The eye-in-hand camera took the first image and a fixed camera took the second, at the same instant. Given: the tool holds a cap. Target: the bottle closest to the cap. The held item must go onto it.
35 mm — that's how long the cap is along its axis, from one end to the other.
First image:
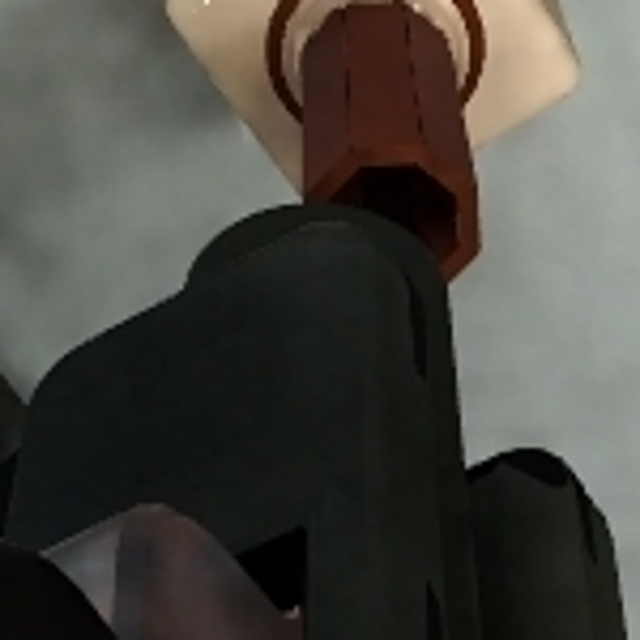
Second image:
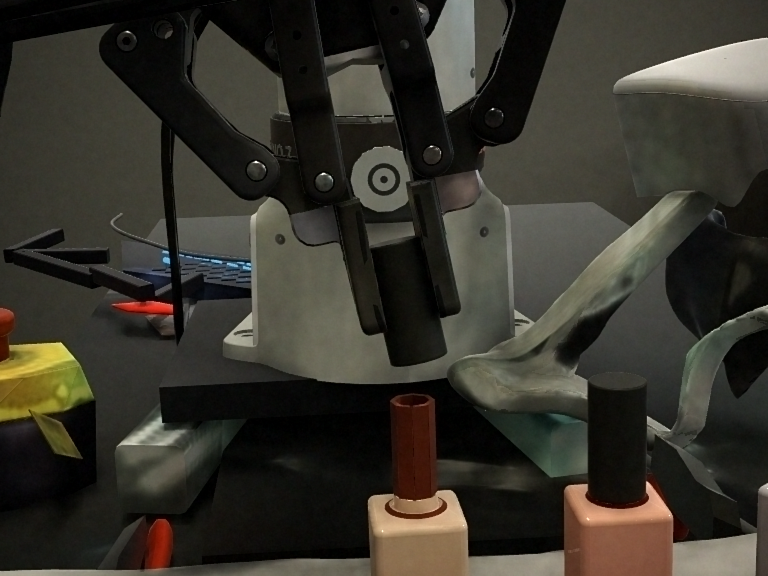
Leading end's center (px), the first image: (315, 304)
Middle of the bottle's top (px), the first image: (391, 225)
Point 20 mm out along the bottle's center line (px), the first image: (406, 379)
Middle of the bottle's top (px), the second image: (412, 400)
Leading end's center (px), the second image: (419, 358)
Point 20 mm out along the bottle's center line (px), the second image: (409, 332)
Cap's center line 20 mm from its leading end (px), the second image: (403, 291)
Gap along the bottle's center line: 11 mm
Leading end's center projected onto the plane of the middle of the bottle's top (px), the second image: (420, 394)
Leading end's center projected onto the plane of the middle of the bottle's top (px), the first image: (314, 226)
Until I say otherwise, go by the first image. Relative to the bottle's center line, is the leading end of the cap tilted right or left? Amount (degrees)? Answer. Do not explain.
Right, 1 degree
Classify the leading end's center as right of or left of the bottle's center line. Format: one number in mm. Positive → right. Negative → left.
-5
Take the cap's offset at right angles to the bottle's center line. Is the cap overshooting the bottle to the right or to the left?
left
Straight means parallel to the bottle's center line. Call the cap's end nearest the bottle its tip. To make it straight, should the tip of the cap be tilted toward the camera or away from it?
The tip should be tilted 12° away from the camera.
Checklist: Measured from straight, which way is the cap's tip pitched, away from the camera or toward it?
The tip is pitched 12° toward the camera.
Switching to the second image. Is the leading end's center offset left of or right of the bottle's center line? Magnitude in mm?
Right, 2 mm
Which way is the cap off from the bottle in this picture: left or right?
right
